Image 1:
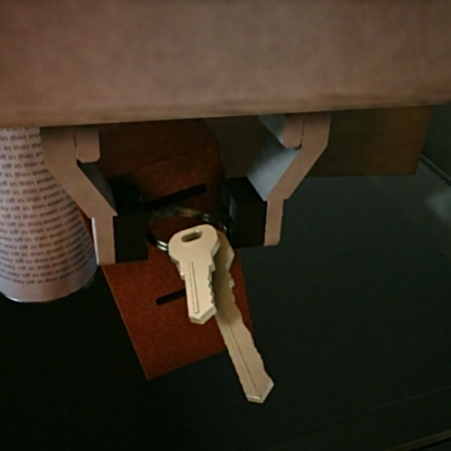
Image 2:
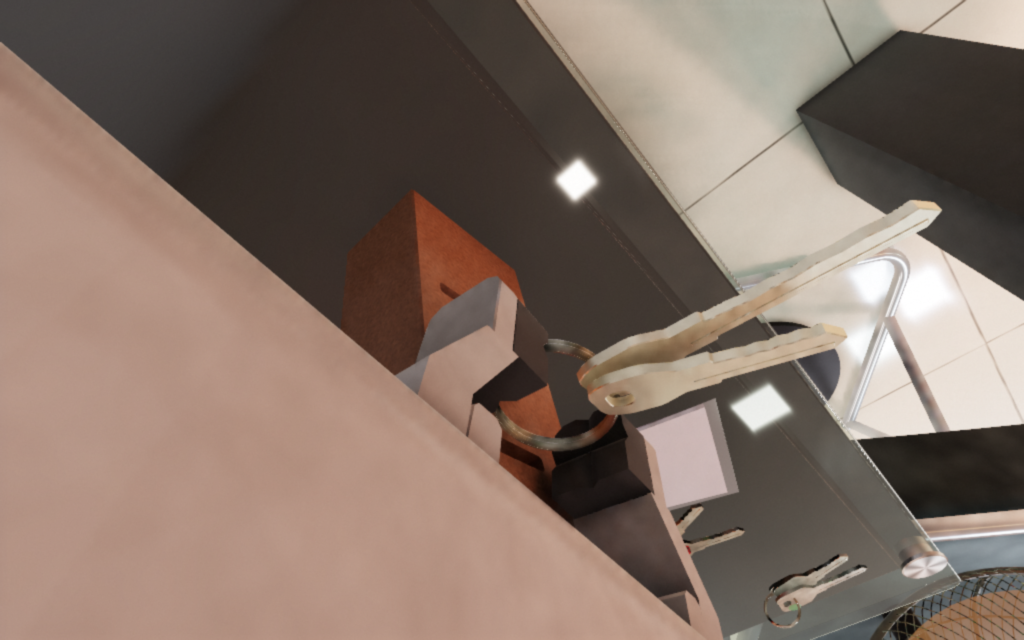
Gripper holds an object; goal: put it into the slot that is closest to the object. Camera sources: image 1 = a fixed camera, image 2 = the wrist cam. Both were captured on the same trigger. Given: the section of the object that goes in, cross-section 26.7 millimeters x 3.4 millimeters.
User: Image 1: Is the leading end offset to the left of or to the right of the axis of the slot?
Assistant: right
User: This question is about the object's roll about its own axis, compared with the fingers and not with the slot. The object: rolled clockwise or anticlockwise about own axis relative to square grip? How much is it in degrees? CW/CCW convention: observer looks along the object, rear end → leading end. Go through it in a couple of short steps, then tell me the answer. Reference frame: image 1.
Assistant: Across its leading end, its midline runs from (161, 209) to (198, 211)
Square in the fingers, that would run from (161, 211) to (198, 208)
So it's rolled about 9° clockwise
Answer: clockwise, 9°
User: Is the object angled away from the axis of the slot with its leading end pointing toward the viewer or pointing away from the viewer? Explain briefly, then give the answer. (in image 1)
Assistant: If it were straight, the object would be seen about 39° from end-on
It's seen about 31° from end-on
Its rear end leans 39 - 31 = 8° toward the viewer, so its leading end points away from the viewer
Answer: away
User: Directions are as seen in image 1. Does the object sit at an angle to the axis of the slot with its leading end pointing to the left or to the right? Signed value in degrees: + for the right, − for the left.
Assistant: 5
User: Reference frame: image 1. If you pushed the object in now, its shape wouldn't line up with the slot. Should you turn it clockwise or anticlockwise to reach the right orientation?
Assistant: Turn it anticlockwise.
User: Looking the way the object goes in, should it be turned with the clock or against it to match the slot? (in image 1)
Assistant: Against it
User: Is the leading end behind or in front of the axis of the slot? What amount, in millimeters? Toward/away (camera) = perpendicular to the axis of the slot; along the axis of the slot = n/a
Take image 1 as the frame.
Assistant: behind, 4.1 mm
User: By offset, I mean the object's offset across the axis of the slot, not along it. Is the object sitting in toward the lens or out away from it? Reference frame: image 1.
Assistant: out
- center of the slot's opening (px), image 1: (167, 200)
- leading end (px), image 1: (180, 210)
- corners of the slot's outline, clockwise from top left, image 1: (125, 209), (205, 182), (207, 192), (128, 219)
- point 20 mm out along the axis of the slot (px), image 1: (185, 237)
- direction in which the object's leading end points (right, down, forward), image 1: [-0.22, -0.51, 0.83]
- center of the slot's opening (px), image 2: (503, 445)
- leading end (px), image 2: (498, 421)
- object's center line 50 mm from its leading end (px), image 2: (731, 318)
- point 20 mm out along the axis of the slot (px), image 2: (577, 396)
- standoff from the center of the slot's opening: 2.3 mm
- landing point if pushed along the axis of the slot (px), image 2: (490, 426)
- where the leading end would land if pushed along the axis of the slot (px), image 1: (178, 206)
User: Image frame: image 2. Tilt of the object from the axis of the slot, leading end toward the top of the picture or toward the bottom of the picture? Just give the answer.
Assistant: up
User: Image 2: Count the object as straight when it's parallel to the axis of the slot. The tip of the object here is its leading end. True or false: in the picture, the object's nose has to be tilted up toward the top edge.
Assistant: False
